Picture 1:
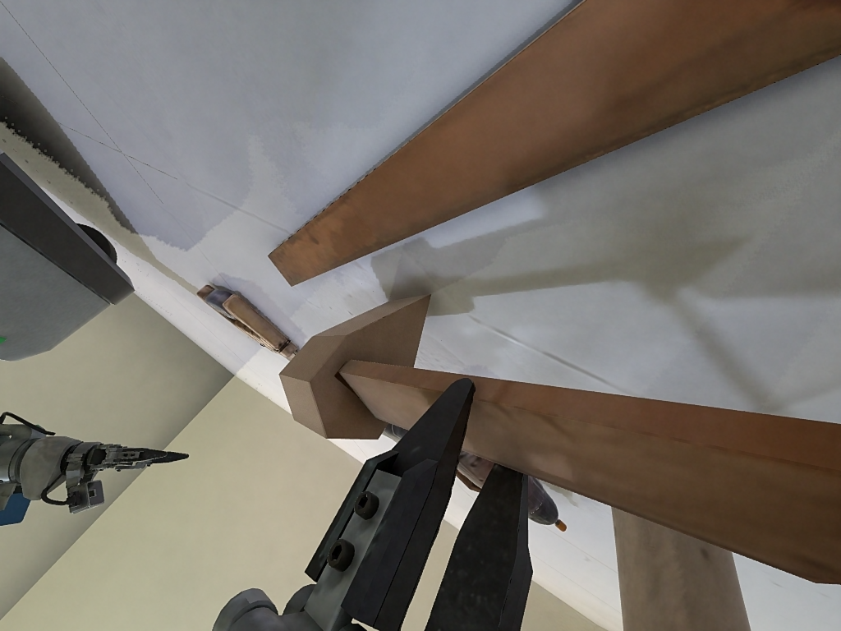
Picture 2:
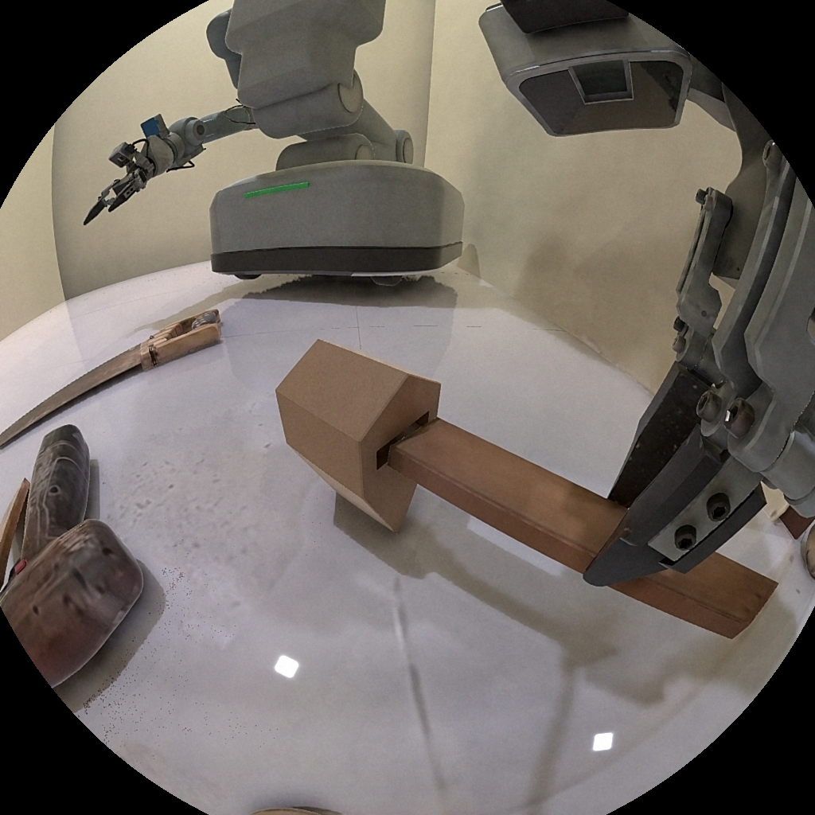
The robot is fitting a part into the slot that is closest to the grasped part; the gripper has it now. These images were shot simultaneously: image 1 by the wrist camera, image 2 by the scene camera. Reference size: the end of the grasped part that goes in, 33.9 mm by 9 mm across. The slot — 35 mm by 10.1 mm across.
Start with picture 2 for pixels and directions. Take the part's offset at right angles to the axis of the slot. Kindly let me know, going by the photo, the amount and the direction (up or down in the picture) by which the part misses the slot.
Up, 1.6 mm

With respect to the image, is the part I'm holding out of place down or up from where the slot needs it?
up

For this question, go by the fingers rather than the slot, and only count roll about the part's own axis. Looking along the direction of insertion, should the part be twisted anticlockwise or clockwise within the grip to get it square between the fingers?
anticlockwise

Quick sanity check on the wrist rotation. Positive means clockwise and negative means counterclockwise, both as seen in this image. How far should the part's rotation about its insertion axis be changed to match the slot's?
-9°

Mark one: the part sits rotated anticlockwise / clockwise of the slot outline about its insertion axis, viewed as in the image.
clockwise

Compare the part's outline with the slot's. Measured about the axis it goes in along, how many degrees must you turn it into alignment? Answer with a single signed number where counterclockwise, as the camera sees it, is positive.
+9 degrees
